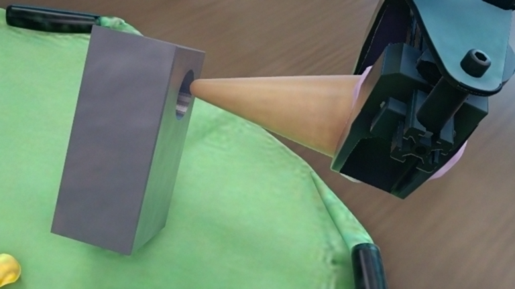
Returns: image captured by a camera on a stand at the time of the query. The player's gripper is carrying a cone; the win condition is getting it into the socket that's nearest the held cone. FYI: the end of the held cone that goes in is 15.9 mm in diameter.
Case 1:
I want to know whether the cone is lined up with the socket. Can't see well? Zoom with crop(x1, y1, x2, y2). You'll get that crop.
crop(120, 0, 380, 260)
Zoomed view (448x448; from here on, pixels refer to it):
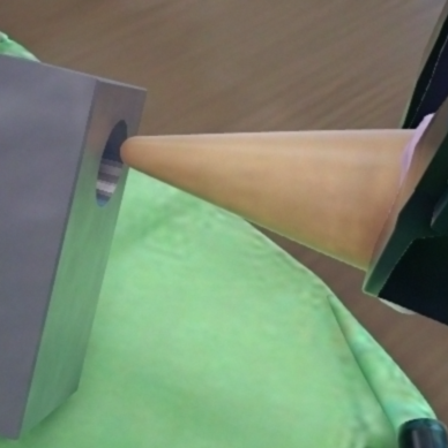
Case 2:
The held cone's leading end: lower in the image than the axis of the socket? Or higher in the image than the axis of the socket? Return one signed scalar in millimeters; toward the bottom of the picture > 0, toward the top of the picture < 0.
-3.2
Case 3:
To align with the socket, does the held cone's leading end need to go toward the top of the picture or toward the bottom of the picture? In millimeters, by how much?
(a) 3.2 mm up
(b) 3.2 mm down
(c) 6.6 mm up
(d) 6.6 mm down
b
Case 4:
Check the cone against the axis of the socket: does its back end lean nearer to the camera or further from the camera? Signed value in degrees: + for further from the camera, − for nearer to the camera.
-1
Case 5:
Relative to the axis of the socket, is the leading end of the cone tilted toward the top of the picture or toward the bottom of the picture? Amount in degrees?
Down, 3°
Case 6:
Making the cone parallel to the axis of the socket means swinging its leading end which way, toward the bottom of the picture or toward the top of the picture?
Up
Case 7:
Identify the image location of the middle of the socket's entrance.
x=112, y=163
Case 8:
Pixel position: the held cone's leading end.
x=120, y=149
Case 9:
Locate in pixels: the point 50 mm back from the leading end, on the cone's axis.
x=367, y=199
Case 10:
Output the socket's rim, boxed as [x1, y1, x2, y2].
[96, 119, 127, 206]
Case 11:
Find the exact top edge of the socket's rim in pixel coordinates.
x=123, y=119
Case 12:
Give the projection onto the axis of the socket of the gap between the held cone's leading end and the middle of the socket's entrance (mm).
1.4 mm
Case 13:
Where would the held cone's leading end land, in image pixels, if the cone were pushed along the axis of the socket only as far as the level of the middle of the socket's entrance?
x=114, y=147
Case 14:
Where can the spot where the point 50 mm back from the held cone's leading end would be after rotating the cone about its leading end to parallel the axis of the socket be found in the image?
x=364, y=213
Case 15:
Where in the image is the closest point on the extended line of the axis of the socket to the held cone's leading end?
x=118, y=165
